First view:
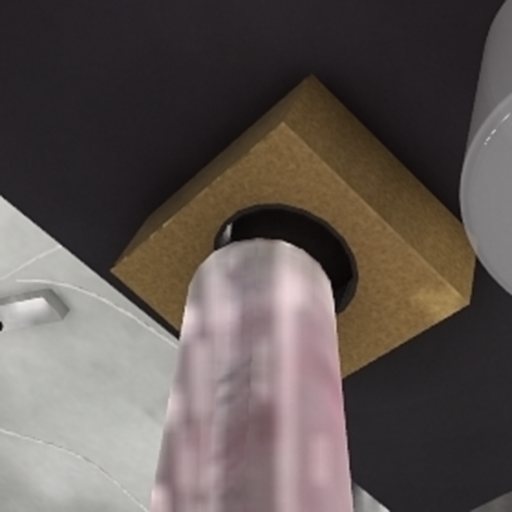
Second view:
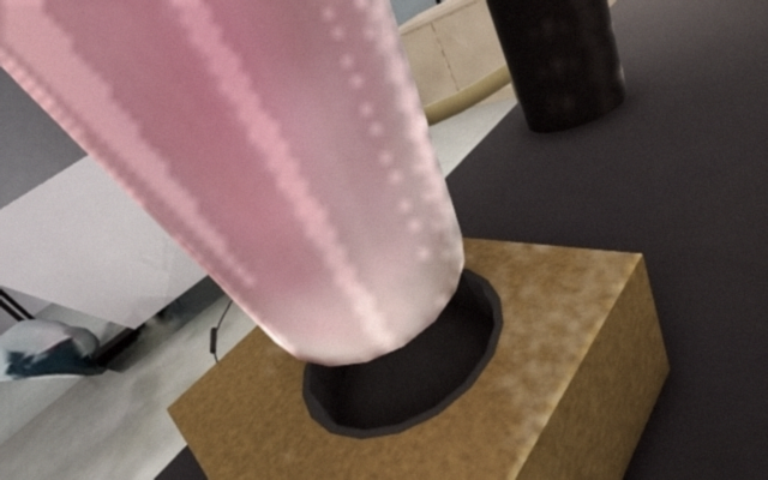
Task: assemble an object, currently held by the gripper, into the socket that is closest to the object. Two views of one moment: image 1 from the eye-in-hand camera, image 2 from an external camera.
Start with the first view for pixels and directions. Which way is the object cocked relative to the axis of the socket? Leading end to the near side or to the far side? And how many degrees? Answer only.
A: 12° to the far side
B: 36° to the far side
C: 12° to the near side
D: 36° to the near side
A
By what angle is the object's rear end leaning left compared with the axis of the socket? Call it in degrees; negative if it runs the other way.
-12
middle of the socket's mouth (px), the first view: (284, 267)
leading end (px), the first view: (260, 302)
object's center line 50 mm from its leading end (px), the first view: (255, 424)
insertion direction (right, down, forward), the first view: [0.25, -0.50, 0.83]
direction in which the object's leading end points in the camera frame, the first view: [-0.02, -0.40, 0.92]
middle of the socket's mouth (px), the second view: (396, 336)
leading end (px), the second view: (358, 267)
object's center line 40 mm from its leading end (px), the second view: (245, 75)
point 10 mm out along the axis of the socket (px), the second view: (374, 302)
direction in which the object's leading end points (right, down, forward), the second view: [0.32, 0.66, 0.68]
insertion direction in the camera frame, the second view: [0.45, 0.78, 0.44]
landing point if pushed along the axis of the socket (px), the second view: (398, 329)
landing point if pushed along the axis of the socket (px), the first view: (277, 264)
